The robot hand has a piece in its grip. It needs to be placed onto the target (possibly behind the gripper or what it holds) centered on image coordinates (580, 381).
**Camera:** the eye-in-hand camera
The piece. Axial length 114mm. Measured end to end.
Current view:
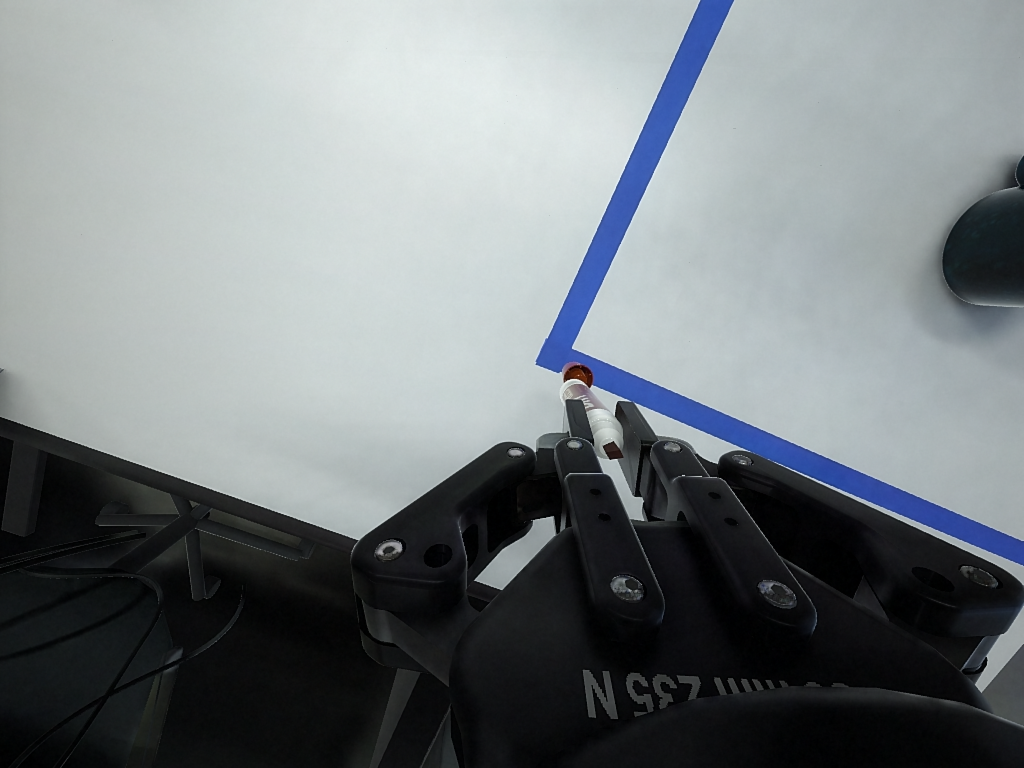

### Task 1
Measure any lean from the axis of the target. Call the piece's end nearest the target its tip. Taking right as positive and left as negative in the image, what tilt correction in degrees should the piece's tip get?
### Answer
-3°
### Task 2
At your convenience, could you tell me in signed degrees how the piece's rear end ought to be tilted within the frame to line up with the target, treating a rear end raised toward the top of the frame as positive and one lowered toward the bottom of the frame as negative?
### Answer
-4°
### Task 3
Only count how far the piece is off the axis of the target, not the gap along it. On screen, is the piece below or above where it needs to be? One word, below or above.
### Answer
below
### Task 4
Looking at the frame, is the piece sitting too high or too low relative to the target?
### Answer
Too low
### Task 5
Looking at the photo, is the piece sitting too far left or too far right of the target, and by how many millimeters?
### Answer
Too far left, 4.0 mm
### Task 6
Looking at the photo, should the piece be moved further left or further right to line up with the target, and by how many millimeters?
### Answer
Further right, 4.0 mm
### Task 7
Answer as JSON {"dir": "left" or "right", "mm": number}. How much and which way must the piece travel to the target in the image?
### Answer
{"dir": "right", "mm": 4.0}
